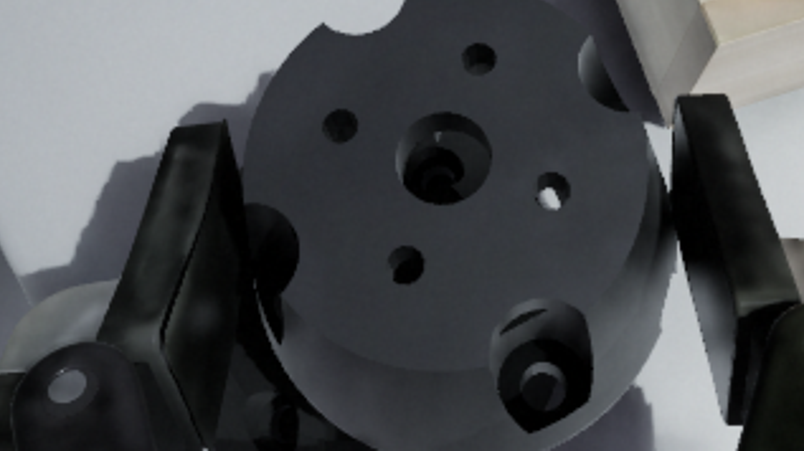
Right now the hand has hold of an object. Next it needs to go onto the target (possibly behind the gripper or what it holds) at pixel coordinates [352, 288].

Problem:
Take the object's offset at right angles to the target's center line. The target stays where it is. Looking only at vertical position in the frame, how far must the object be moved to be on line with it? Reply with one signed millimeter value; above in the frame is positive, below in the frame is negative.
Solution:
-5 mm

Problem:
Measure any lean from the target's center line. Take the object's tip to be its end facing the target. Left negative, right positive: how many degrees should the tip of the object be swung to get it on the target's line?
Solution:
-1.5°

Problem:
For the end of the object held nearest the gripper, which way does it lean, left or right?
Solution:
left

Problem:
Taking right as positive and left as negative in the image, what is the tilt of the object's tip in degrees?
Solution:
1.5°

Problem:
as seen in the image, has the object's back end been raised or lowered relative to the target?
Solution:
it's been raised.

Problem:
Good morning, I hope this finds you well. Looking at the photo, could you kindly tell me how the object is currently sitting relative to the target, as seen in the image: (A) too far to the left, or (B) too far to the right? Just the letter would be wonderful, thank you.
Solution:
B

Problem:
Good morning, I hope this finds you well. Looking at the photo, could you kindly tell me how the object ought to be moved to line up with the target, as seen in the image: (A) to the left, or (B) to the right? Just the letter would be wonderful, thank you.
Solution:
A

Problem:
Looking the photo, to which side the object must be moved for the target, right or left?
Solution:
Left
